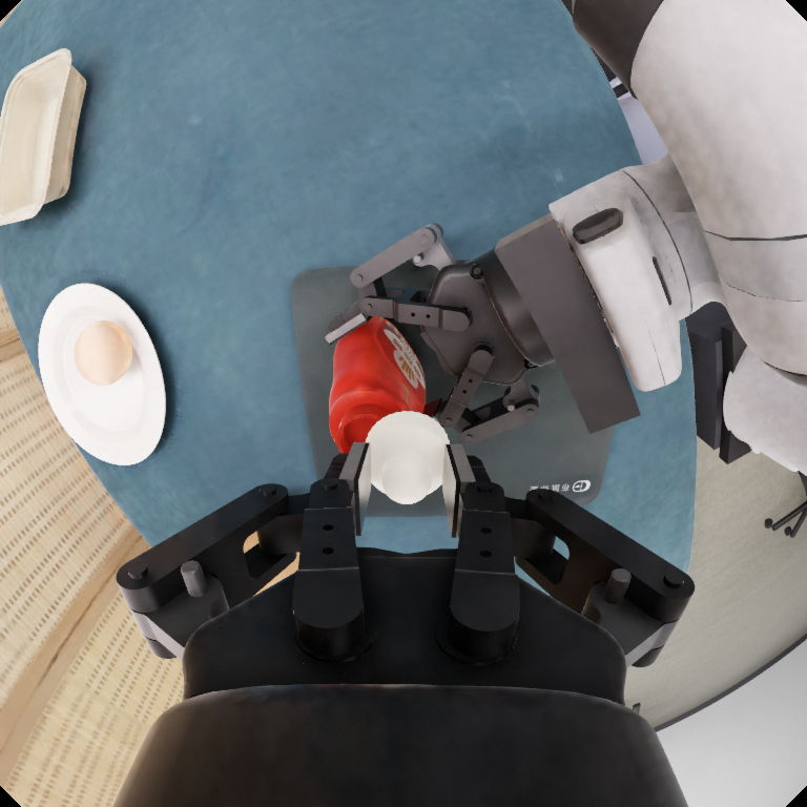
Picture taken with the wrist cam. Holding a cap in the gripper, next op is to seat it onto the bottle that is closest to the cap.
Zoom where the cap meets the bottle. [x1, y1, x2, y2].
[290, 300, 570, 580]
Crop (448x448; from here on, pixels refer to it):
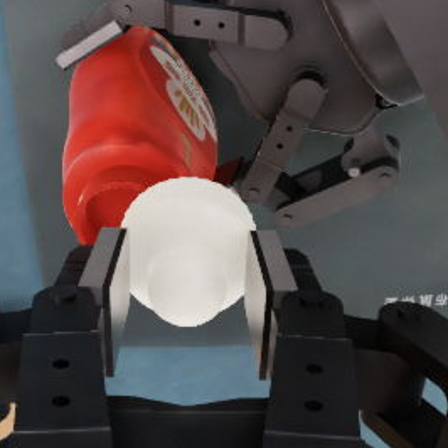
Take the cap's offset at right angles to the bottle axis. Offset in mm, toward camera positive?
3.7 mm
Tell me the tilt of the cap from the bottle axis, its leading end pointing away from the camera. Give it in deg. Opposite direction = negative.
0
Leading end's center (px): (188, 238)
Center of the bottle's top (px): (123, 226)
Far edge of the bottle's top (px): (119, 268)
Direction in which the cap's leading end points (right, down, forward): [0.02, -0.39, 0.92]
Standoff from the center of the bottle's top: 9.2 mm
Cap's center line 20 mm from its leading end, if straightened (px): (187, 277)
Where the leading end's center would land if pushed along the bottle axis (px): (188, 223)
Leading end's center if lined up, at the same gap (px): (120, 242)
